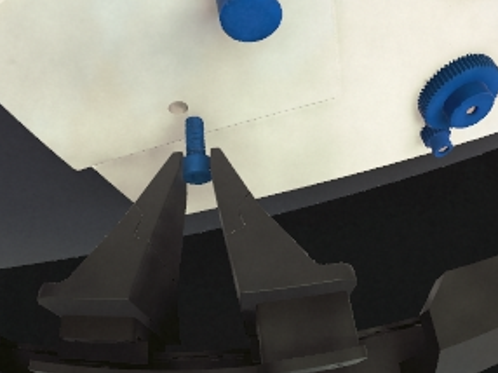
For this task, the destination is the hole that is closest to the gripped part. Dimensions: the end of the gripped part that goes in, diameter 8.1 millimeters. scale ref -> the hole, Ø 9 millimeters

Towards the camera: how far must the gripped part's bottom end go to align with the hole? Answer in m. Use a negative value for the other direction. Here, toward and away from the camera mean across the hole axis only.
-0.0024
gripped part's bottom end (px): [194, 121]
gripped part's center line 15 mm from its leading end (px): [196, 150]
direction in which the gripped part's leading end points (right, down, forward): [-0.11, -0.86, 0.50]
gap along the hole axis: 0.0103 m
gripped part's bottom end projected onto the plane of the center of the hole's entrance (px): [193, 104]
